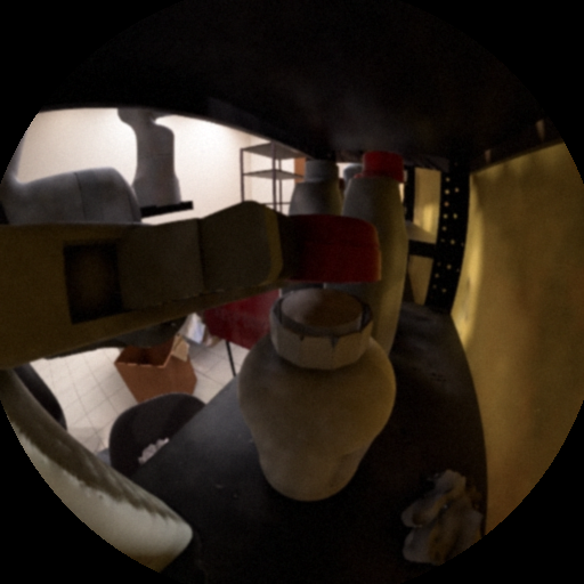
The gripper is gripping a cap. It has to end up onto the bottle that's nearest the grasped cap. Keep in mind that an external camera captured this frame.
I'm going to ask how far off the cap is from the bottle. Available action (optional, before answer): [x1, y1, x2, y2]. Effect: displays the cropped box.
[210, 210, 390, 390]
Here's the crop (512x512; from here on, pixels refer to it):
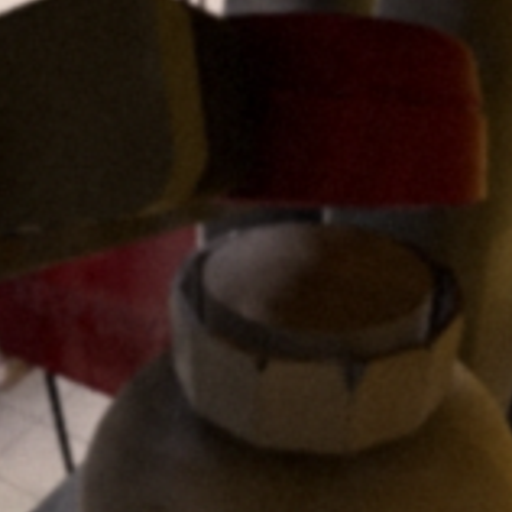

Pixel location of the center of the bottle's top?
(318, 269)

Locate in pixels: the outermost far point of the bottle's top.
(319, 224)

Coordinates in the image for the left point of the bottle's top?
(203, 264)

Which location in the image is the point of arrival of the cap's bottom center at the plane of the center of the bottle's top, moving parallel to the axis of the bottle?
(303, 270)

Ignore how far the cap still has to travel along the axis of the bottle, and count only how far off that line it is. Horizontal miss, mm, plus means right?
-2.0 mm

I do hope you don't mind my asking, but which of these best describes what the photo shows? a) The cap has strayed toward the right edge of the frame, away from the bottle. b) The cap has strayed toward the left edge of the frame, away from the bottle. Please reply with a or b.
b

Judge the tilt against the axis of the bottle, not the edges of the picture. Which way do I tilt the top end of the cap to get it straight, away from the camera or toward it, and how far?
Toward the camera, 15.2 degrees

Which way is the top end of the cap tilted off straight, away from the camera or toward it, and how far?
Away from the camera, 15.2 degrees

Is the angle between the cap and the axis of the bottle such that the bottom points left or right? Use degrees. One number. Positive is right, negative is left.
-0.2

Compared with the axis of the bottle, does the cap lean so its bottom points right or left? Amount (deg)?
left, 0.2°
